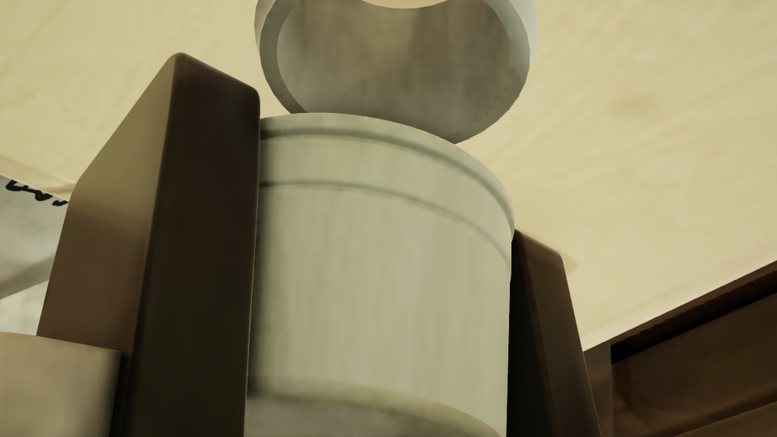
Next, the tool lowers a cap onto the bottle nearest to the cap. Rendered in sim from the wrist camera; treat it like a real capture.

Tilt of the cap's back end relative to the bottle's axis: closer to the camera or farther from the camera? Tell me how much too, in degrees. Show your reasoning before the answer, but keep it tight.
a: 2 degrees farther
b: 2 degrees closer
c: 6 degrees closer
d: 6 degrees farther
If it were straight, the cap would be seen about 54° from end-on
It's seen about 60° from end-on
Its back end leans 60 - 54 = 6° farther from the camera, so its leading end points closer to the camera
So: d
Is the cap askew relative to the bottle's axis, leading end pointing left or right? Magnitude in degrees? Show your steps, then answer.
Leading end at (346, 213)
20 mm back along its center line: (321, 416)
If it were straight, that would be at (327, 407)
The difference has a component of 6.0 px left
At about 12.0 px/mm, that's 6.0 / 12.0 = 0.5 mm
Its back end leans asin(0.5 / 20) = 1° that way, so its leading end points right
So: Right, 1 degree
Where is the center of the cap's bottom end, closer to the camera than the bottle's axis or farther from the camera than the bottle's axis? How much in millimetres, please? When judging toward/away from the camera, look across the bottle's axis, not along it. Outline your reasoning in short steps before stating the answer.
Leading end at (346, 213), bottle at (394, 65)
Gap along the axis ≈ 9.4 mm
Pushed straight on, it lands at (353, 140)
Its miss has a component of 77.6 px farther from the camera
Scale that way ≈ 7.13 px/mm
Offset = 77.6 / 7.13 = 10.9 mm
So: Farther, 10.9 mm
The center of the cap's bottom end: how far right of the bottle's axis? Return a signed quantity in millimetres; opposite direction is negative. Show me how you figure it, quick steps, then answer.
Leading end at (346, 213), bottle at (394, 65)
Gap along the axis ≈ 9.4 mm
Pushed straight on, it lands at (353, 140)
Its miss has a component of 35.0 px left
Scale that way ≈ 10.19 px/mm
Offset = 35.0 / 10.19 = 3.4 mm
So: -3.4
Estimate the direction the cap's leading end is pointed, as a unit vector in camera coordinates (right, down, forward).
[0.08, -0.86, 0.50]
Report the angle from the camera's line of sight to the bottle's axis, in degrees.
43 degrees
